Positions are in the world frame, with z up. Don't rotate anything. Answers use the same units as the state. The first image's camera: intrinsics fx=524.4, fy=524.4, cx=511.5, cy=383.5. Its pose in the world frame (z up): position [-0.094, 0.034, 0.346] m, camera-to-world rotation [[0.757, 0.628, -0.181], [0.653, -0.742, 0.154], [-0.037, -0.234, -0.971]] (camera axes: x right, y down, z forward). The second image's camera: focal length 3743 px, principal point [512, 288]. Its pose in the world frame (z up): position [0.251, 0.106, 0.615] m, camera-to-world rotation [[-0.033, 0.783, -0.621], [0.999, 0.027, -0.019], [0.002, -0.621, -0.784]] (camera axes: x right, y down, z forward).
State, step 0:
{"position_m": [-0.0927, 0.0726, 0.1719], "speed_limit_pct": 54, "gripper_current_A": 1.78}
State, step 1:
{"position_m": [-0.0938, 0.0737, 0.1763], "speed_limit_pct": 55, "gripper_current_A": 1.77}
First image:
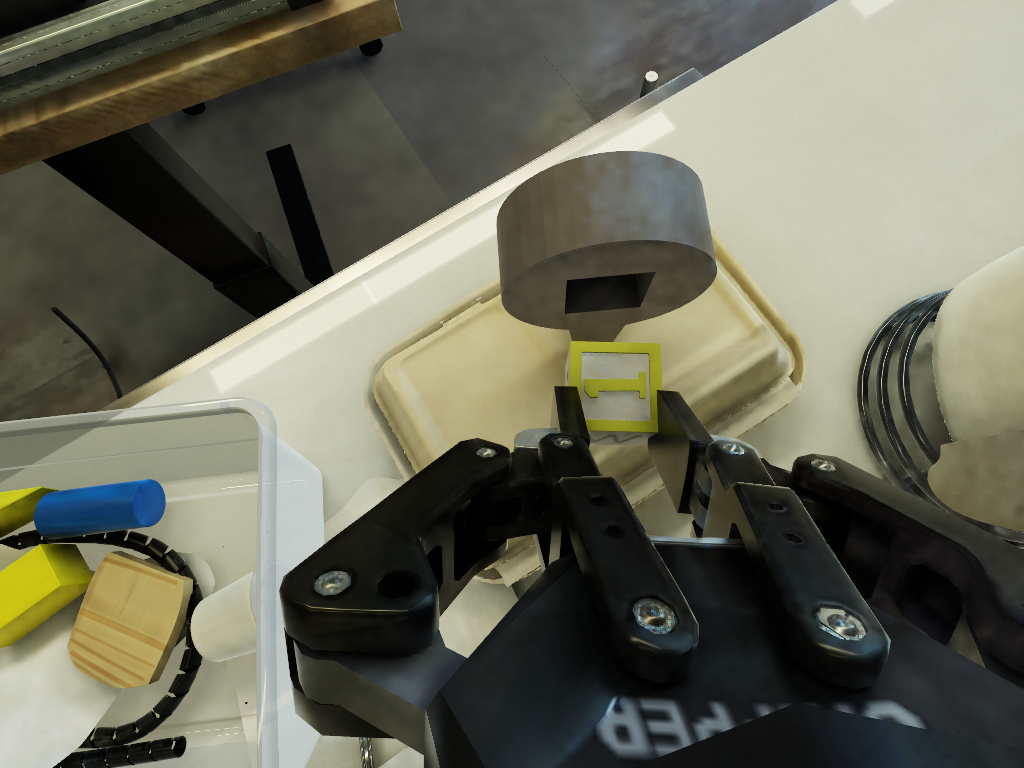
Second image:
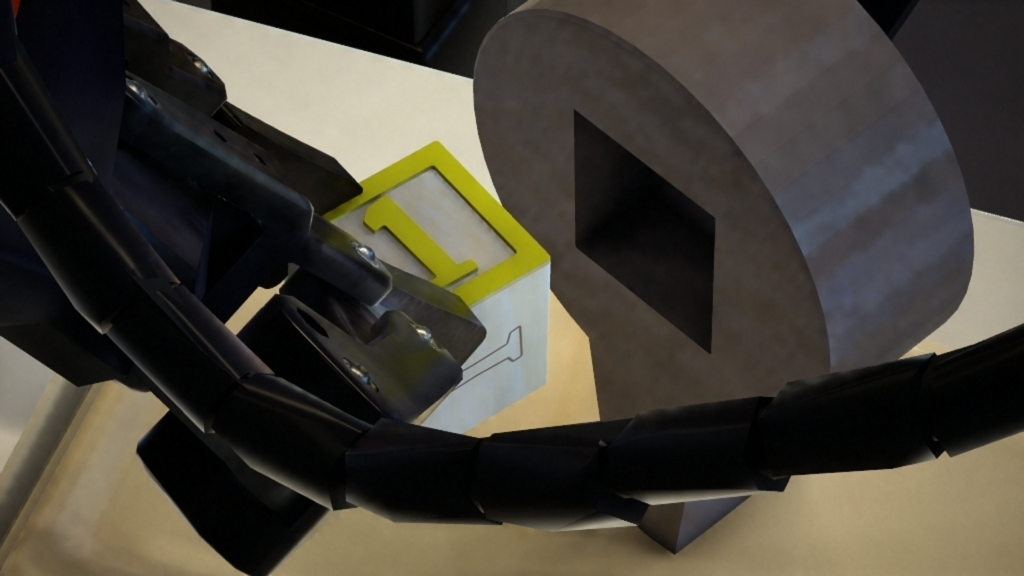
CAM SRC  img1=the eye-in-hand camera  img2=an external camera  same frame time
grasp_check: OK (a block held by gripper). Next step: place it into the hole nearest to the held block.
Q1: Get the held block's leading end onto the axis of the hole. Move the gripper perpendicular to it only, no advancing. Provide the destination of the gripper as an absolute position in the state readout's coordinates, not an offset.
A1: [-0.0909, 0.0766, 0.1635]

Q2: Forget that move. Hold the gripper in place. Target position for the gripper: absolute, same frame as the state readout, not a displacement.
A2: [-0.0938, 0.0737, 0.1763]

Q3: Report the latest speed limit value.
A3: 55%
